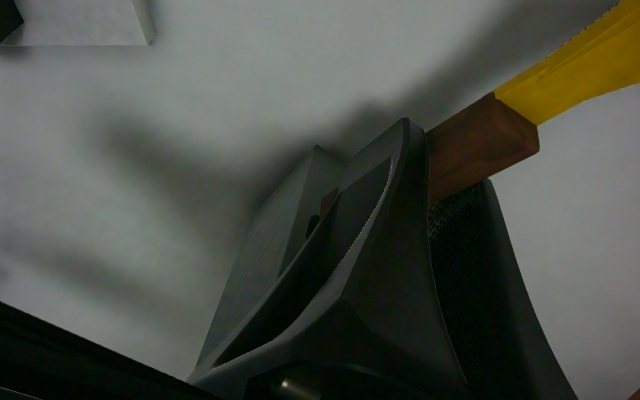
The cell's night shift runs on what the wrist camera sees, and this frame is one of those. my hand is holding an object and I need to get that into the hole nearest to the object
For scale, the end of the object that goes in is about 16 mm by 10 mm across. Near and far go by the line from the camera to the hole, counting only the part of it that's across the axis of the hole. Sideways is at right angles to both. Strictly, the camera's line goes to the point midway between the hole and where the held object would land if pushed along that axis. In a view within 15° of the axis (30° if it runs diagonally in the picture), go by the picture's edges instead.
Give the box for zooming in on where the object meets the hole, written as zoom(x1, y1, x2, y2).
zoom(280, 40, 560, 320)
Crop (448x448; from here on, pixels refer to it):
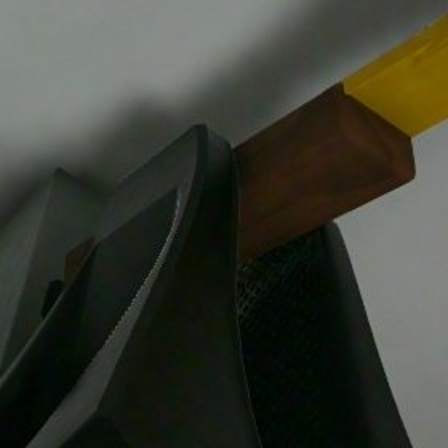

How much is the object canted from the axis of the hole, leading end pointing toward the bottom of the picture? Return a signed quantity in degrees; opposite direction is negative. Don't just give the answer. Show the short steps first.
Leading end at (94, 288)
50 mm back along its center line: (311, 168)
If it were straight, that would be at (283, 118)
The difference has a component of 55.6 px toward the bottom of the picture
At about 6.98 px/mm, that's 55.6 / 6.98 = 8.0 mm
Its back end leans asin(8.0 / 50) = 9° that way, so its leading end points toward the top of the picture
So: -9

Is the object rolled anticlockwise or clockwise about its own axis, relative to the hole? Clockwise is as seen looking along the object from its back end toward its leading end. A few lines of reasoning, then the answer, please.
Across its leading end, its midline runs from (92, 312) to (96, 264)
Matched to the hole, that would run from (88, 310) to (100, 267)
So it's rolled about 12° anticlockwise
So: Anticlockwise

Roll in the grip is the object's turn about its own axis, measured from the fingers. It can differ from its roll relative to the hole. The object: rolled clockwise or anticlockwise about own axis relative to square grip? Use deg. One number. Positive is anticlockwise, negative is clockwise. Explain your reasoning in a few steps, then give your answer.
Across its leading end, its midline runs from (92, 312) to (96, 264)
Square in the fingers, that would run from (88, 310) to (99, 267)
So it's rolled about 10° anticlockwise
So: +10

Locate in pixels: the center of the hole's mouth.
(84, 319)

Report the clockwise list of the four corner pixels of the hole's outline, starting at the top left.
(51, 275), (126, 318), (118, 365), (38, 321)

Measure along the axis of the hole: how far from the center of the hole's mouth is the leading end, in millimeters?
6.7 mm

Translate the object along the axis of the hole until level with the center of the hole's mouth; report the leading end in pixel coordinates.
(74, 305)
